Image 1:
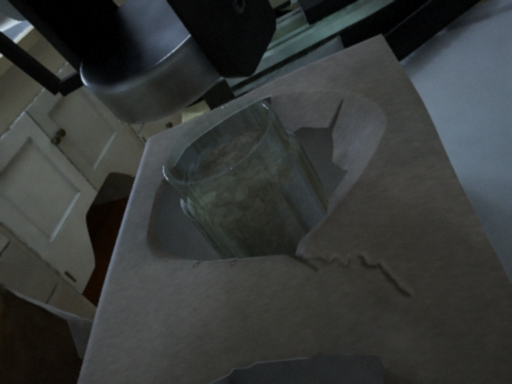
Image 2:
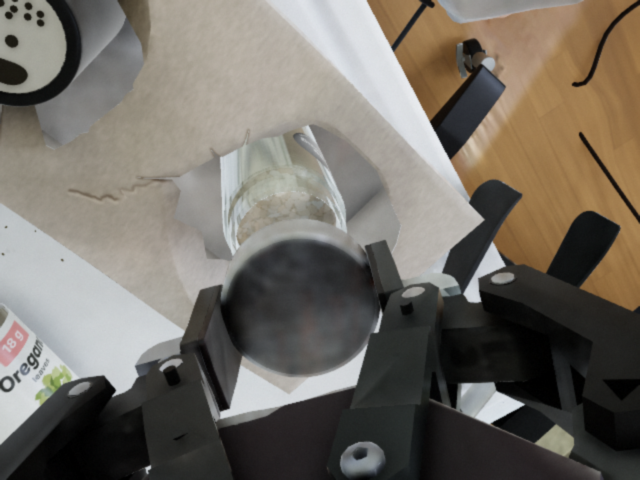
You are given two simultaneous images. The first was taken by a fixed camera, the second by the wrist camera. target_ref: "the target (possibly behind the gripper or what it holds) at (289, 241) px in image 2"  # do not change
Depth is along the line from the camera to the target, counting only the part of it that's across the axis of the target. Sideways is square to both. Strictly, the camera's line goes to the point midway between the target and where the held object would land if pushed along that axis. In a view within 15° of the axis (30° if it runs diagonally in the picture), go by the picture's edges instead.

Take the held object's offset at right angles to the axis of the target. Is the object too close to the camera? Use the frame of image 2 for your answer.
No.

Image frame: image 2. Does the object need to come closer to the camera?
Yes.

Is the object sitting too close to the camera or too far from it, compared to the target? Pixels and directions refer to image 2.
Too far

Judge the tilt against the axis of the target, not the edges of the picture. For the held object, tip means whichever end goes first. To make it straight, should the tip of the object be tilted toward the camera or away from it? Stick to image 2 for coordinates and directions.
The tip should be tilted 10° toward the camera.

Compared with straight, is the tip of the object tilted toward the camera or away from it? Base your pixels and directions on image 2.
The tip is tilted 10° away from the camera.

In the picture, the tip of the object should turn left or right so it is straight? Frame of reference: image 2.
left

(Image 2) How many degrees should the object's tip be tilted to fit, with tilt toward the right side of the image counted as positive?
-5°

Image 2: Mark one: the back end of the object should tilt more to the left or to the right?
right
